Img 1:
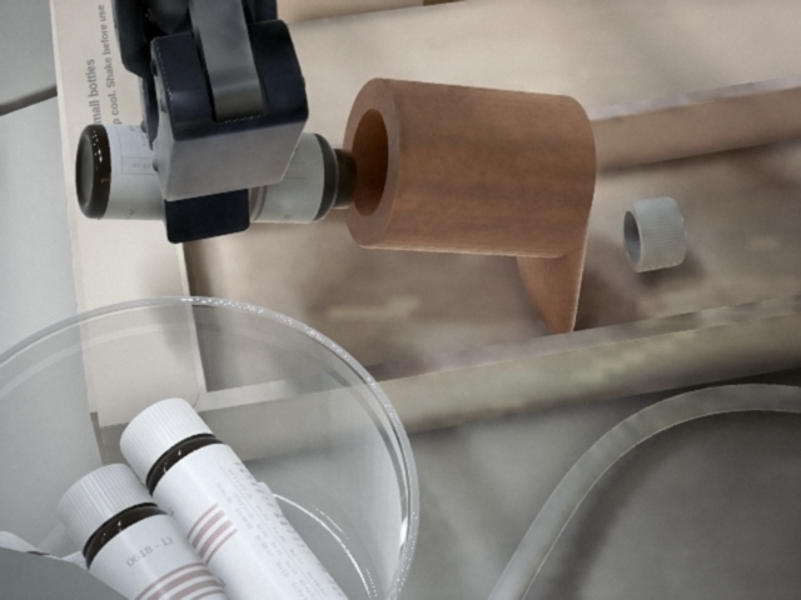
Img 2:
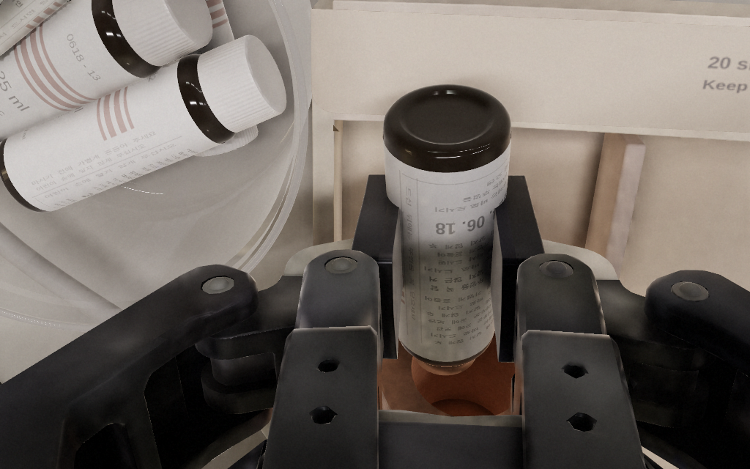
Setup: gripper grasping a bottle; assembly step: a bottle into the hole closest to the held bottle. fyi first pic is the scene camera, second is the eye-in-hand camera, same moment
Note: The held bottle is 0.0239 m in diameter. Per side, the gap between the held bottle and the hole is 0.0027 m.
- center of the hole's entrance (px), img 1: x=368, y=162
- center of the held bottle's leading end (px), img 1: x=346, y=178
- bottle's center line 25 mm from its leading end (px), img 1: x=256, y=176
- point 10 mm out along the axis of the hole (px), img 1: x=333, y=160
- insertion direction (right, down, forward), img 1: [0.93, 0.04, 0.37]
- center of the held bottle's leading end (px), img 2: x=444, y=348
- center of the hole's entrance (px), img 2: x=468, y=369
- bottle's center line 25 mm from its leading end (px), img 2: x=445, y=280
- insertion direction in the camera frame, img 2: [0.00, 0.72, 0.69]
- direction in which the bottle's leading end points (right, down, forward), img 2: [0.06, 0.72, 0.69]
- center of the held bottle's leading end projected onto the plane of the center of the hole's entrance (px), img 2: x=442, y=367
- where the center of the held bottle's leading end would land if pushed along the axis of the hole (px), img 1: x=373, y=180
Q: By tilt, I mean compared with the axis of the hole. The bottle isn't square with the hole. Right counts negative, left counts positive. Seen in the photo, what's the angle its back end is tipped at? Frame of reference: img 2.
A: 3°
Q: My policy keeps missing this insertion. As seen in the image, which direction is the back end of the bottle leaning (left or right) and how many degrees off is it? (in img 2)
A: Left, 3 degrees
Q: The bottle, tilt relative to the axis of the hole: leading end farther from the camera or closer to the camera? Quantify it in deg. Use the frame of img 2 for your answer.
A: 1 degree farther
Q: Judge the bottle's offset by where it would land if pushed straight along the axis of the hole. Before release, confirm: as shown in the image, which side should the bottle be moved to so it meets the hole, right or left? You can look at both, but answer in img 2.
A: Right
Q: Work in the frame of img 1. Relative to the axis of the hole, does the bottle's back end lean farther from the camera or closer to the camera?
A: closer
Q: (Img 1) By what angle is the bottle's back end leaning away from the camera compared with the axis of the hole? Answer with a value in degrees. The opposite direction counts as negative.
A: -3
